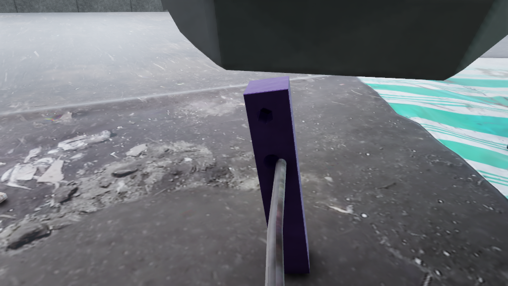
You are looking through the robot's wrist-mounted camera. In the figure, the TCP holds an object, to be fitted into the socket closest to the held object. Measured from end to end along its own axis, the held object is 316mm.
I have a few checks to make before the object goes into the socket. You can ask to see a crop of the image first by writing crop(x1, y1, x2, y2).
crop(210, 120, 310, 220)
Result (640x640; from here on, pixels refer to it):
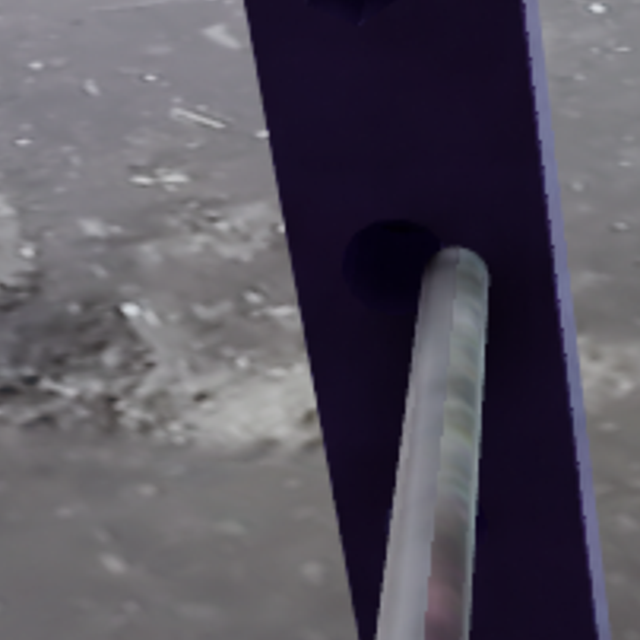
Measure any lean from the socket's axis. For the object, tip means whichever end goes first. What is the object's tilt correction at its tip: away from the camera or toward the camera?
The tip needs 4° toward the camera.
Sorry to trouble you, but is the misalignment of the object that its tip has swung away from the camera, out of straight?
Yes
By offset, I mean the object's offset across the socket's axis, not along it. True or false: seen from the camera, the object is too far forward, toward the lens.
True
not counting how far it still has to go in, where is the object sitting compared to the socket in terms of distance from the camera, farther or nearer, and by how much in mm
nearer, 0.9 mm
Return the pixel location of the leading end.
[456, 268]
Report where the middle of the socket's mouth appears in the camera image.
[396, 267]
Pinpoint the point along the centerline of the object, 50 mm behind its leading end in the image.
[442, 507]
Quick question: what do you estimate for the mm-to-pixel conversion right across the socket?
8.8
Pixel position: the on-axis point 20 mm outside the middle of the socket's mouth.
[384, 361]
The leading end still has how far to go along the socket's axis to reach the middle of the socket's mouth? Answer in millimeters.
0.4 mm
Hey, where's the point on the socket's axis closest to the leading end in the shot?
[396, 269]
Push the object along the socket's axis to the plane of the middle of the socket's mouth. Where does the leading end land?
[456, 267]
